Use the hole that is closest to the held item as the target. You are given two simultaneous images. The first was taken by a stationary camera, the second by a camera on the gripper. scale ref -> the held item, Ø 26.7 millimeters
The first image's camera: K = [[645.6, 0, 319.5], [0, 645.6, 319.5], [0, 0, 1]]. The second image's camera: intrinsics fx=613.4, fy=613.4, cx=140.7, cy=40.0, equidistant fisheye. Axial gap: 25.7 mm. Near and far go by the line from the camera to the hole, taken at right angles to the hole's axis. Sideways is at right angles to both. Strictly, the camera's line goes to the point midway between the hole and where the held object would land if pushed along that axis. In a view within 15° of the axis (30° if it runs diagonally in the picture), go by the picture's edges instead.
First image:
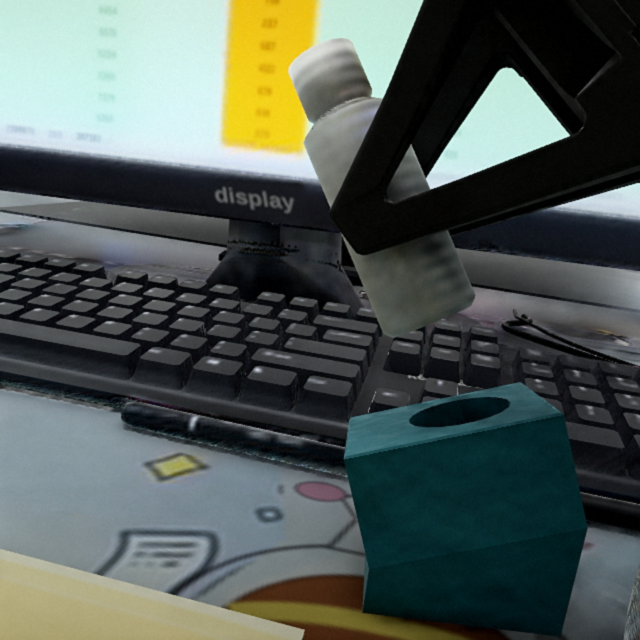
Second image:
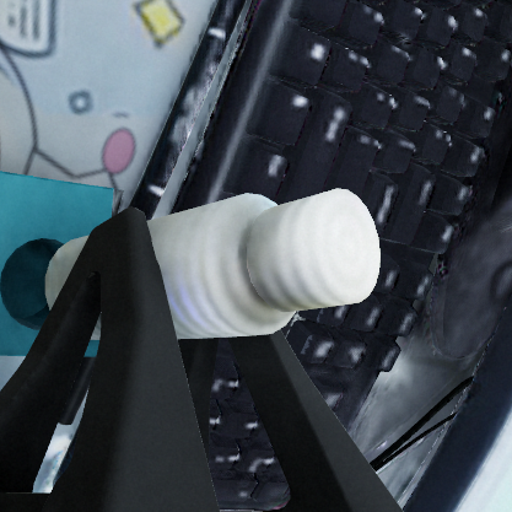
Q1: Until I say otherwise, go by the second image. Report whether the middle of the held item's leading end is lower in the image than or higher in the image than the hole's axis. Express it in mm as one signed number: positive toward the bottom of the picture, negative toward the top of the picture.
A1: -2.0
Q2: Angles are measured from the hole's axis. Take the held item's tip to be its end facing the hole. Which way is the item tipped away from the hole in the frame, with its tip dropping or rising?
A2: dropping
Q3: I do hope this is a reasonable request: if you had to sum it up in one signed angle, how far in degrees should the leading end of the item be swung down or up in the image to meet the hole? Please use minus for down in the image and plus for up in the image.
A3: +11°
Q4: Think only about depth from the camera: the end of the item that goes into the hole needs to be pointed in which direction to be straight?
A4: Away from the camera
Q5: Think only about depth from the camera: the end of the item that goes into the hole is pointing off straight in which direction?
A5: Toward the camera
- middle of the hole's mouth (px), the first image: [458, 411]
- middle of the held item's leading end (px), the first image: [431, 321]
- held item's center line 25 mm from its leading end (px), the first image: [395, 237]
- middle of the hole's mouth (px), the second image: [44, 284]
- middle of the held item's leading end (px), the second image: [87, 288]
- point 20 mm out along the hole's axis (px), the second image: [75, 293]
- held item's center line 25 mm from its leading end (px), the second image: [147, 281]
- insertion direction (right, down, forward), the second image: [-0.54, 0.24, 0.81]
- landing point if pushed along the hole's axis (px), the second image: [46, 278]
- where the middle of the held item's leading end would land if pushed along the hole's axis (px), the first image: [451, 412]
